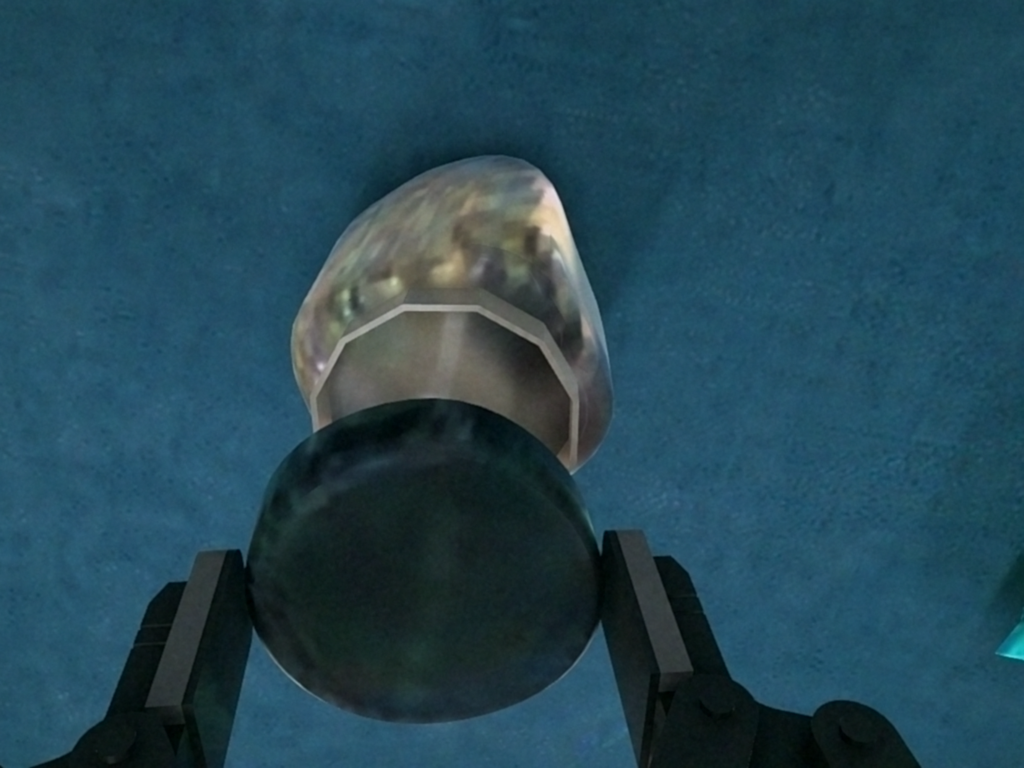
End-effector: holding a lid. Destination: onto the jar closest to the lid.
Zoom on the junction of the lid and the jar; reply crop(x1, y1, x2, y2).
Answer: crop(50, 138, 680, 768)
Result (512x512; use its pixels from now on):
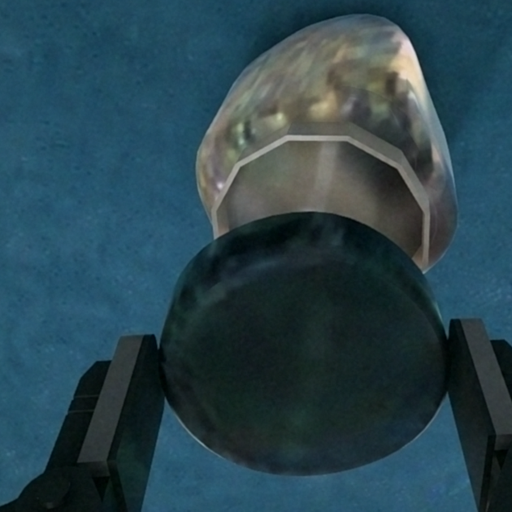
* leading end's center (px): (308, 334)
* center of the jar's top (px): (320, 237)
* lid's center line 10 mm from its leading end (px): (309, 362)
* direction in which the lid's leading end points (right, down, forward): [-0.10, -0.48, 0.87]
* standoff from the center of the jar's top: 32.4 mm
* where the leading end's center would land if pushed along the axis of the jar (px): (321, 265)
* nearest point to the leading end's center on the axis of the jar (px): (306, 302)
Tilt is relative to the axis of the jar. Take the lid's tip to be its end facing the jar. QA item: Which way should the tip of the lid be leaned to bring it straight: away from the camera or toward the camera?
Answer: The tip should be leaned 2° away from the camera.
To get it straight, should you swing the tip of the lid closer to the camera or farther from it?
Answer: farther
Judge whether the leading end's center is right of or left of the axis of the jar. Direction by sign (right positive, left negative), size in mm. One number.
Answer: 1.9
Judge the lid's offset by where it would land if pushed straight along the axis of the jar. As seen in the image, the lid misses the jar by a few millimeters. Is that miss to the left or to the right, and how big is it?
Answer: To the right, 1.9 mm
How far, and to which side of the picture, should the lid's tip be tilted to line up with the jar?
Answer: 8° to the right
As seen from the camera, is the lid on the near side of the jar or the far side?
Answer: far
